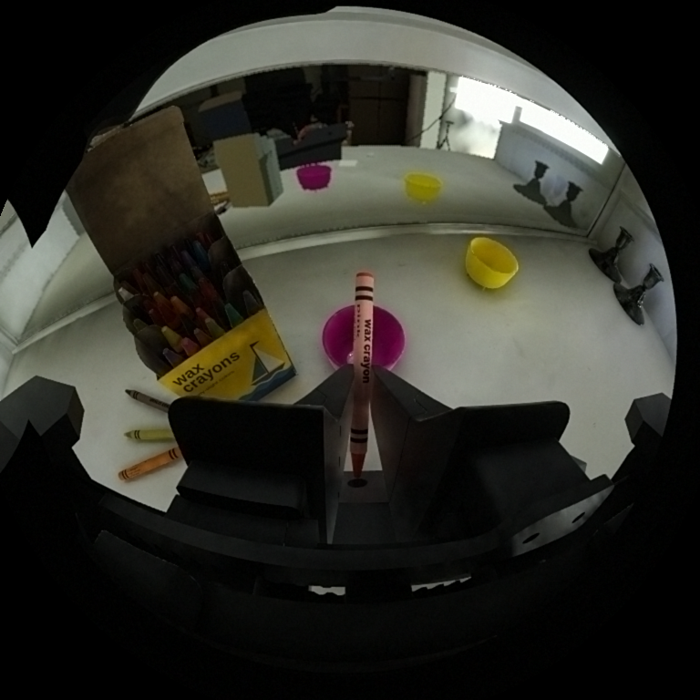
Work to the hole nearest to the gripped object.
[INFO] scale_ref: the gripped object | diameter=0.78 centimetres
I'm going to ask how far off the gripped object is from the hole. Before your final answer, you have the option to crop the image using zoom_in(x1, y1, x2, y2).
zoom_in(310, 400, 410, 500)
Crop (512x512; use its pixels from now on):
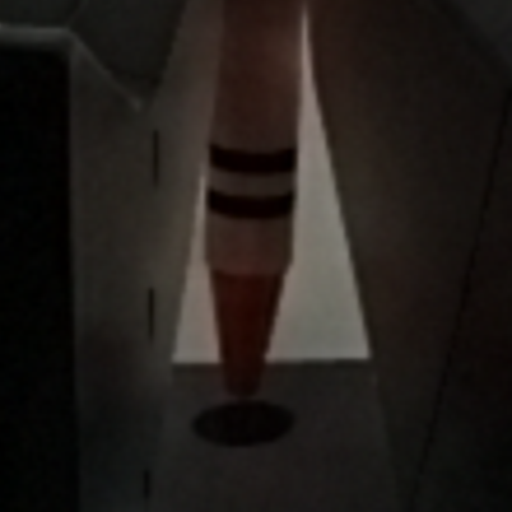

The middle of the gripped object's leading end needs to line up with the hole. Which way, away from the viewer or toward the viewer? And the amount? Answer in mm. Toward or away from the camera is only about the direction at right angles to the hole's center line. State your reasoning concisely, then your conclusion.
Leading end at [241, 392], hole at [243, 423]
Gap along the axis ≈ 1.3 mm
Pushed straight in, it lands at [242, 404]
Its miss has a component of 18.4 px away from the viewer
Scale that way ≈ 4.82 px/mm
Offset = 18.4 / 4.82 = 3.8 mm
Answer: 3.8 mm toward

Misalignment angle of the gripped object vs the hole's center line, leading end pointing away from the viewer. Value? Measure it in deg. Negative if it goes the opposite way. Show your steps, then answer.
Leading end at [241, 392]
30 mm back along its center line: [255, 78]
If it were straight, that would be at [223, 77]
The difference has a component of 1.3 px toward the viewer
At about 2.42 px/mm, that's 1.3 / 2.42 = 0.5 mm
Its rear end leans asin(0.5 / 30) = 1° that way, so its leading end points away from the viewer
Answer: 1

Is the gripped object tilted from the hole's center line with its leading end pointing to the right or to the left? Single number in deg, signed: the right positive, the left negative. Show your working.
Leading end at [241, 392]
30 mm back along its center line: [255, 78]
If it were straight, that would be at [223, 77]
The difference has a component of 32.7 px to the right
At about 11.73 px/mm, that's 32.7 / 11.73 = 2.8 mm
Its rear end leans asin(2.8 / 30) = 5° that way, so its leading end points to the left
Answer: -5
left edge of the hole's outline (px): [191, 425]
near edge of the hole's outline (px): [245, 446]
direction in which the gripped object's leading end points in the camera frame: [-0.04, 1.00, -0.03]
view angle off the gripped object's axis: 63°
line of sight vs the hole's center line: 63°
